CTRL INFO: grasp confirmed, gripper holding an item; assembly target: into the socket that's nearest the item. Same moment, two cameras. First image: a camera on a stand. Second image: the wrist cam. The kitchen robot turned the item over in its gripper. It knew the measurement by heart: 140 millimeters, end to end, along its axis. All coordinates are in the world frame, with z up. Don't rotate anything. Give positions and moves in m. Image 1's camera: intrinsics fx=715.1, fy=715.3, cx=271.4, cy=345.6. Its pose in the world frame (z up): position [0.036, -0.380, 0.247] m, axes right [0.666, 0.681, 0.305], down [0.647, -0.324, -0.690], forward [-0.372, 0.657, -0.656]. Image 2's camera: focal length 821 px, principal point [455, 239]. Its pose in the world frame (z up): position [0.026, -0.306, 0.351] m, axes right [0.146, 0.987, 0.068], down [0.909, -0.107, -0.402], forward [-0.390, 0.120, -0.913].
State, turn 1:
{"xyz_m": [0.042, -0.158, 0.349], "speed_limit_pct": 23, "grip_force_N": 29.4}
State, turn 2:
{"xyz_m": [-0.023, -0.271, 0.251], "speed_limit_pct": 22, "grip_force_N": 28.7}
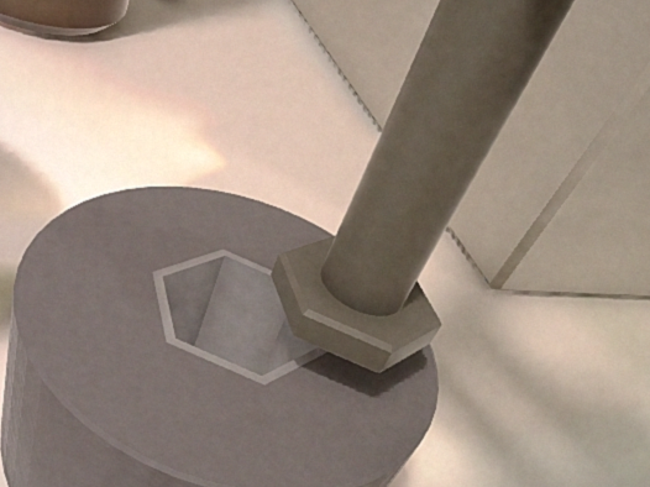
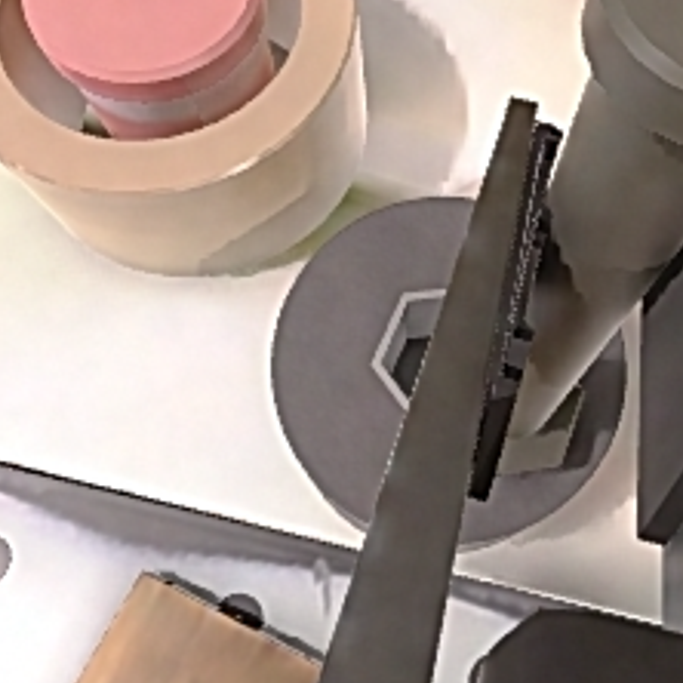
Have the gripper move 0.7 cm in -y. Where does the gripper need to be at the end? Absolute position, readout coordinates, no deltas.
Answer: [-0.023, -0.278, 0.251]
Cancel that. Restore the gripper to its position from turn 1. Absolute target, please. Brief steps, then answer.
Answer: Now at [-0.023, -0.271, 0.251]
Move by [0.065, 0.113, 0.098]
x: -0.023 + 0.065 = 0.042
y: -0.271 + 0.113 = -0.158
z: 0.251 + 0.098 = 0.349
Answer: [0.042, -0.158, 0.349]
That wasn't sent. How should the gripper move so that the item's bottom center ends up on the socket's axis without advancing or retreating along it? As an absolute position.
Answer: [-0.040, -0.281, 0.251]
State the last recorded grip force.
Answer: 28.7 N
